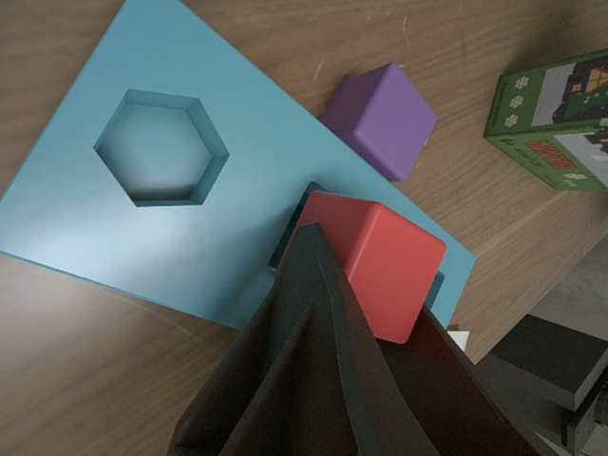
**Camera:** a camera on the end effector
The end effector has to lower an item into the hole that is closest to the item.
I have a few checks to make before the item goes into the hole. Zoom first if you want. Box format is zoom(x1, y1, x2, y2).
zoom(230, 100, 440, 310)
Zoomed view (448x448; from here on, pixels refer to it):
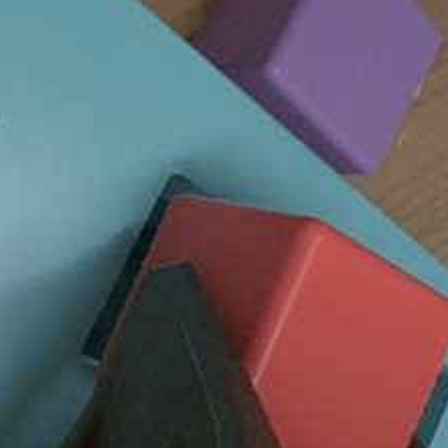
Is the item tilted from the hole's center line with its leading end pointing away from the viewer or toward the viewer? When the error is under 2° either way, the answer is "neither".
neither
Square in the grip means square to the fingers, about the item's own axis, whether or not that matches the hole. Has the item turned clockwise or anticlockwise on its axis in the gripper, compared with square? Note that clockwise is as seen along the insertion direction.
anticlockwise
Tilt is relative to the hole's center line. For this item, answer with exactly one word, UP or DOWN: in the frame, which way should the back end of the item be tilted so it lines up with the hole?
UP
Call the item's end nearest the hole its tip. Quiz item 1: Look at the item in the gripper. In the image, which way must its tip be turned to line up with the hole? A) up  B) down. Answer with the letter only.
B
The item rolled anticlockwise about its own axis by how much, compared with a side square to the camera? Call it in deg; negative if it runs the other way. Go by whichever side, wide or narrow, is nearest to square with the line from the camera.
+1
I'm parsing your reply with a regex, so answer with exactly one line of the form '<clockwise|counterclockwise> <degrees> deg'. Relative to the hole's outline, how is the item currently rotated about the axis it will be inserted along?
counterclockwise 5 deg
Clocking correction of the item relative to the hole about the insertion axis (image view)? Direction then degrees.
CW 5 deg
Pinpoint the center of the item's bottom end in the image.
(206, 319)
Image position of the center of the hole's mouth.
(200, 305)
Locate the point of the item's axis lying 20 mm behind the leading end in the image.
(266, 347)
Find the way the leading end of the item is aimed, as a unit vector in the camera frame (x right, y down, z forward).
[-0.49, -0.19, 0.85]
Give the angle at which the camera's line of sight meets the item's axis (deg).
37
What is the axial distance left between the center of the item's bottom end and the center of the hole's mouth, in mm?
4
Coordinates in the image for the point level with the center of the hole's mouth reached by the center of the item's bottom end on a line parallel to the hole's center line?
(196, 316)
